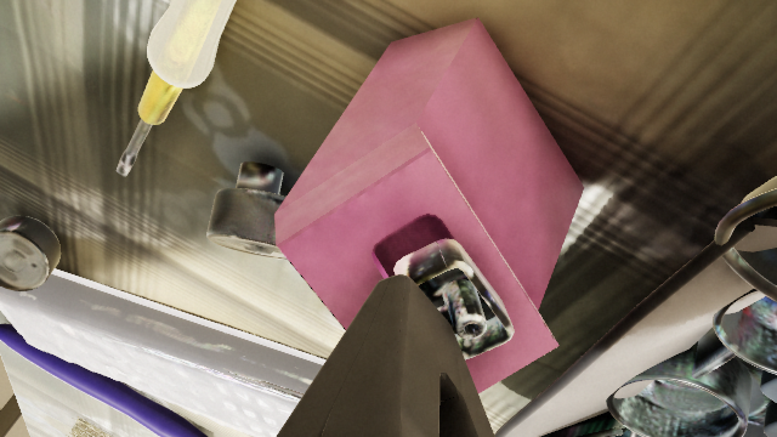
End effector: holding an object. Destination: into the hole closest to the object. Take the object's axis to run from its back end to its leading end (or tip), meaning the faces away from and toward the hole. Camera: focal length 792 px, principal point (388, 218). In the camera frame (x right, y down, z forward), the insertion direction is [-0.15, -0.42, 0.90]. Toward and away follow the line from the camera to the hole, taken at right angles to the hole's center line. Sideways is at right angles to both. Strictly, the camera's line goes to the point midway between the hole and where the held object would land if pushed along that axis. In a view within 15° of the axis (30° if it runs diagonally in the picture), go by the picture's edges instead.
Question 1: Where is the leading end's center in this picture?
(449, 284)

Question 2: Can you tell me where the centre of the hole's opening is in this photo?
(430, 276)

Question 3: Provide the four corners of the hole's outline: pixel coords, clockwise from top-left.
(361, 251), (432, 206), (495, 298), (427, 339)

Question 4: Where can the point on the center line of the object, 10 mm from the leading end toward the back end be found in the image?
(460, 331)

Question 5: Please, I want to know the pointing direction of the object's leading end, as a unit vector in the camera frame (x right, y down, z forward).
[-0.10, -0.60, 0.80]

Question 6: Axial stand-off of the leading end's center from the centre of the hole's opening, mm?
4 mm

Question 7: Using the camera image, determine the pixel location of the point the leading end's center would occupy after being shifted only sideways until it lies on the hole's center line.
(435, 289)

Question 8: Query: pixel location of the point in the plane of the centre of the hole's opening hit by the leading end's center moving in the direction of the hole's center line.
(443, 271)

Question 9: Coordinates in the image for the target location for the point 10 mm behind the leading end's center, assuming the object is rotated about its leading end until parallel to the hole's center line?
(464, 319)

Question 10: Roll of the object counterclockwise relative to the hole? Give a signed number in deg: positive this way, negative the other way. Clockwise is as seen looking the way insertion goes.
0

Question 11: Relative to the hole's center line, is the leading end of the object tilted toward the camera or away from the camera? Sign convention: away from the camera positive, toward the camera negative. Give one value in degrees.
-10

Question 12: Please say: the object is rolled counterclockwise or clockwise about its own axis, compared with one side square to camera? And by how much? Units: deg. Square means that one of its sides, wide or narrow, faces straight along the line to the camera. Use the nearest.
counterclockwise, 18°

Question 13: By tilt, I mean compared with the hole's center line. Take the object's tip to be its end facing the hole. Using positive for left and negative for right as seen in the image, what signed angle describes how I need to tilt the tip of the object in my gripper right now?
7°
